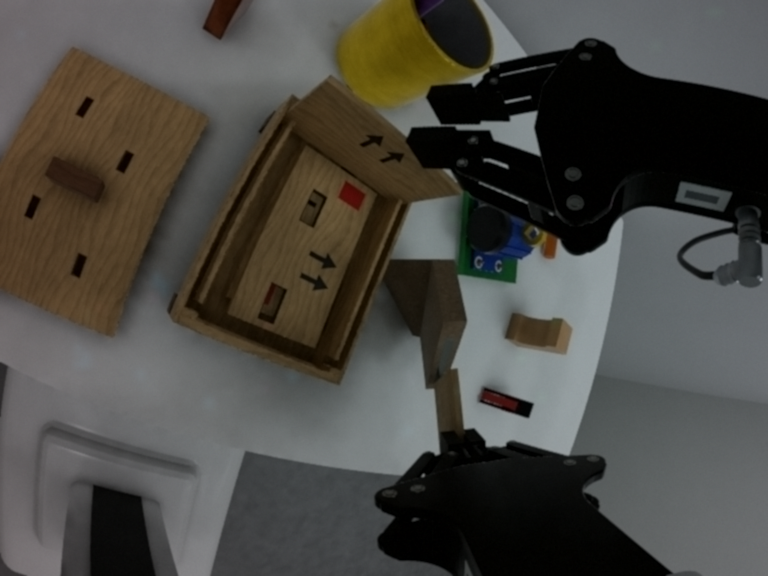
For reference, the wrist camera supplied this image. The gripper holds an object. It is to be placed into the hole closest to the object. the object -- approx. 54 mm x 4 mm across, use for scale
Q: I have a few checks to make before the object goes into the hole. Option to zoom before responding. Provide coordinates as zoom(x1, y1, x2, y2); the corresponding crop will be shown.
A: zoom(370, 300, 530, 460)
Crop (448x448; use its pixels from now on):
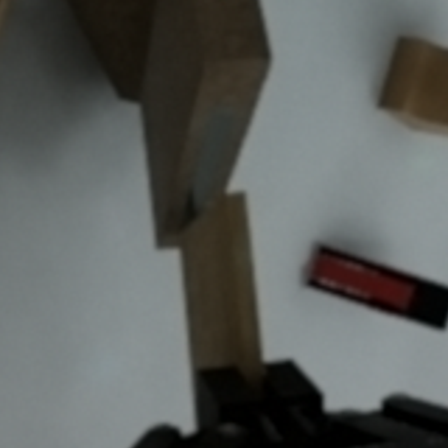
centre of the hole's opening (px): [204, 178]
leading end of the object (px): [208, 215]
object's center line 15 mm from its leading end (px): [215, 285]
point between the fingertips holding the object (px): [239, 400]
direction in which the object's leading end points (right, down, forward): [-0.06, -0.92, 0.39]
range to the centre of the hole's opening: 22.5 cm
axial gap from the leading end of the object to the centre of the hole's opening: 8.9 mm
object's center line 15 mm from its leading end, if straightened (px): [216, 280]
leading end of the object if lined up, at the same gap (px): [209, 215]
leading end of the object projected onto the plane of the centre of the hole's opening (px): [202, 177]

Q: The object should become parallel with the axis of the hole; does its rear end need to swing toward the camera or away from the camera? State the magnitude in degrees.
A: 15.5 degrees toward

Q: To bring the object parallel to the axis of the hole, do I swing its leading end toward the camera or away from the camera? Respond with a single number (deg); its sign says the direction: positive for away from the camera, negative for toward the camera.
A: 15.5

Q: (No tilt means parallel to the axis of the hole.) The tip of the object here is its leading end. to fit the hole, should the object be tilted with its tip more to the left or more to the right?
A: left

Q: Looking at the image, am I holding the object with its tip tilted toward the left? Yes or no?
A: No
